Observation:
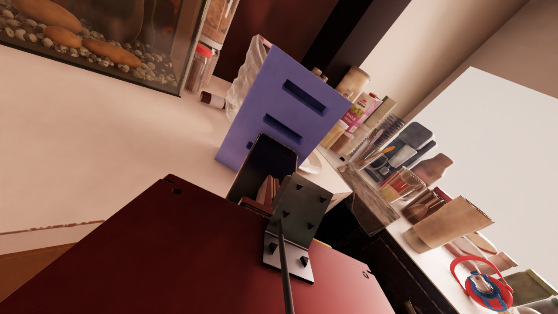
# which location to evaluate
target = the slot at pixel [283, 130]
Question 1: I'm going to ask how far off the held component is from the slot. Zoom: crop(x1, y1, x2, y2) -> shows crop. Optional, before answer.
crop(230, 100, 330, 200)
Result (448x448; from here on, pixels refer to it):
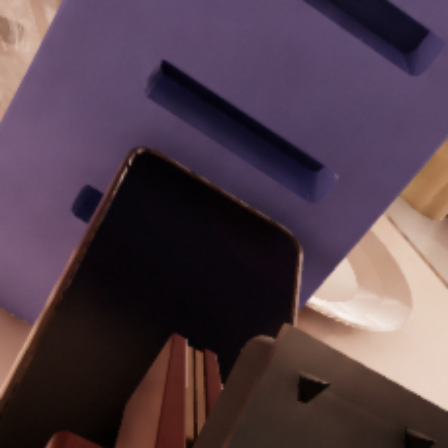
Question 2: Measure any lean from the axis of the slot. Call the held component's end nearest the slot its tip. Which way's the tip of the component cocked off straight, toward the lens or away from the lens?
Toward
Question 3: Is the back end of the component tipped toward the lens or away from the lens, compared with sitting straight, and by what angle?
Away from the lens, 6°
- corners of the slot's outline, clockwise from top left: [160, 57], [340, 176], [316, 207], [139, 92]
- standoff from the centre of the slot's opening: 13.0 mm
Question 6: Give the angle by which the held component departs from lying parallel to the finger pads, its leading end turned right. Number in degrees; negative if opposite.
1
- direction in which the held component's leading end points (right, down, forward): [0.14, -0.56, 0.82]
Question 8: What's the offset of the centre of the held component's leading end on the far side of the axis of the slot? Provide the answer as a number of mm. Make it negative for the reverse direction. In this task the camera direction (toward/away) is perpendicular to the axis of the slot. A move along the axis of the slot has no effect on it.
21.8
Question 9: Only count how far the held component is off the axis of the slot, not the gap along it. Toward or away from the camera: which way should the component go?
Toward the camera
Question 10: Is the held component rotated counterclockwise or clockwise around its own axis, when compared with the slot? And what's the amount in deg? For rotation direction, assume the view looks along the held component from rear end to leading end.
0°
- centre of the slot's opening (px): [241, 134]
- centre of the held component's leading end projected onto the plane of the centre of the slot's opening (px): [221, 183]
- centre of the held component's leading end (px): [216, 197]
